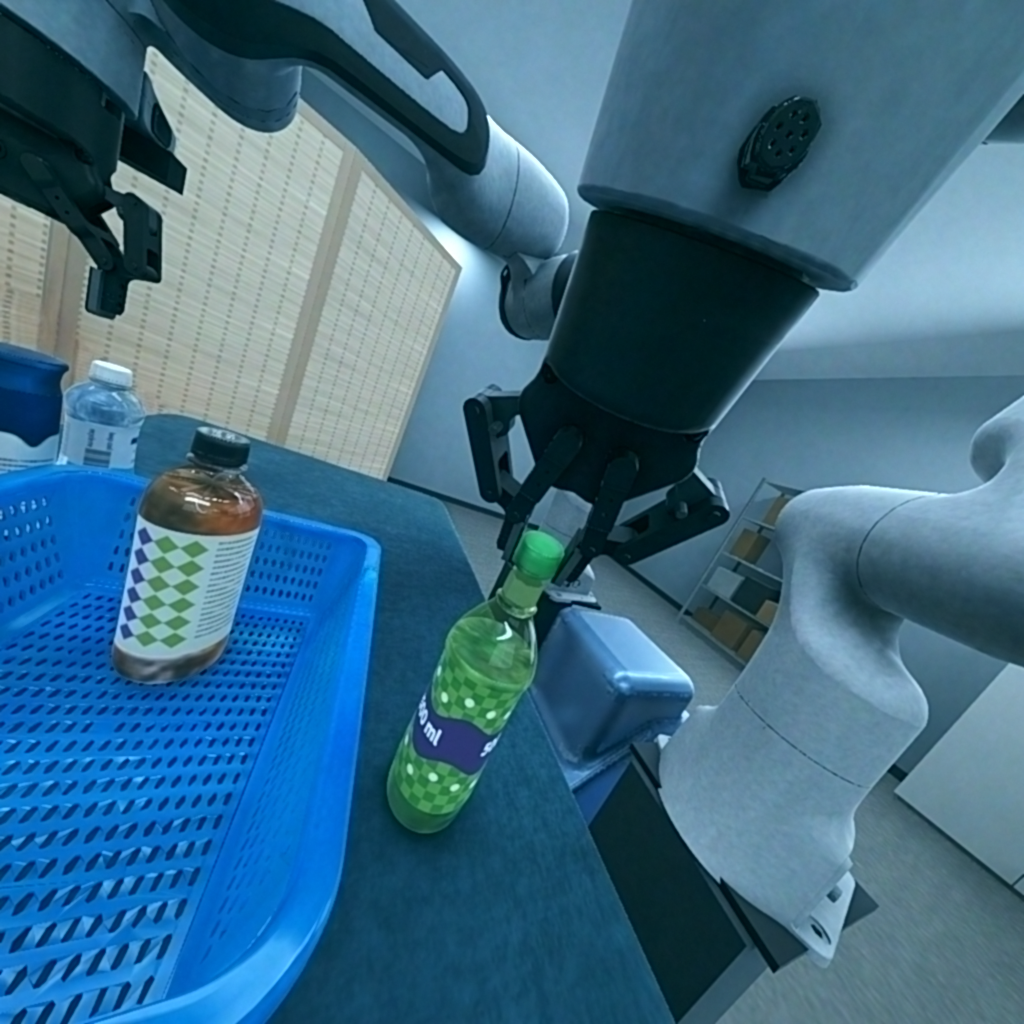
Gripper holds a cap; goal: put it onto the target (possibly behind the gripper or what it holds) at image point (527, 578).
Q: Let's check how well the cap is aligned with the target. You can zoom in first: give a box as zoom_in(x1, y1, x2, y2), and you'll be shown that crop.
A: zoom_in(480, 510, 580, 610)
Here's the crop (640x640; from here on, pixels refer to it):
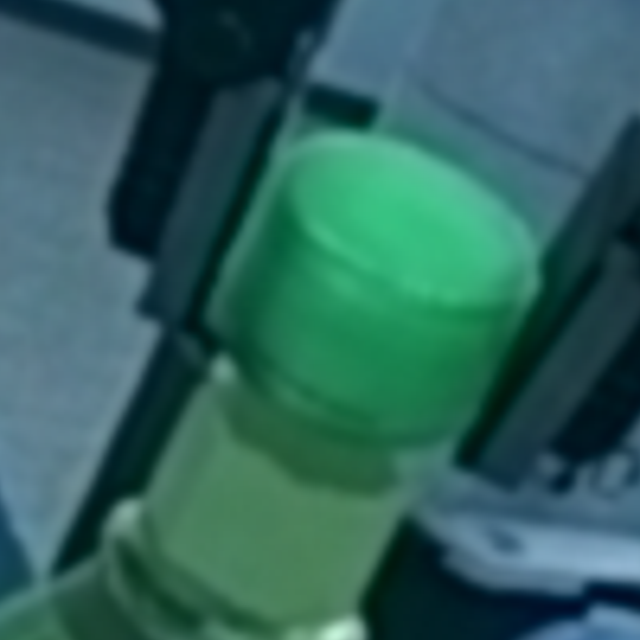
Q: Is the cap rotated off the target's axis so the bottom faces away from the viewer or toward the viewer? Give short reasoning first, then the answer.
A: If it were straight, the cap would be seen about 72° from end-on
It's seen about 56° from end-on
Its top leans 72 - 56 = 16° toward the viewer, so its bottom points away from the viewer
Final answer: away
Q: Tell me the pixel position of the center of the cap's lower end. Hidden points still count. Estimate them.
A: (343, 350)
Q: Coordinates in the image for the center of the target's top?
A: (304, 437)
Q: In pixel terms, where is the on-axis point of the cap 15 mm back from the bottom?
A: (398, 241)
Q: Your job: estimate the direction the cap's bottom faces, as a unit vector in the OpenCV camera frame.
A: [-0.35, 0.82, 0.45]
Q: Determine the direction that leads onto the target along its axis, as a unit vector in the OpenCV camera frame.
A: [-0.41, 0.89, 0.20]
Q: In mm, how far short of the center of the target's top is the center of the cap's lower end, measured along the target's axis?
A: 9.5 mm
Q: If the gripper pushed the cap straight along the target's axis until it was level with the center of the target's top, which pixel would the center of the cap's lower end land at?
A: (305, 427)
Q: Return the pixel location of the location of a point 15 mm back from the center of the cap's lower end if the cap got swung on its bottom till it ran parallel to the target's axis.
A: (403, 227)
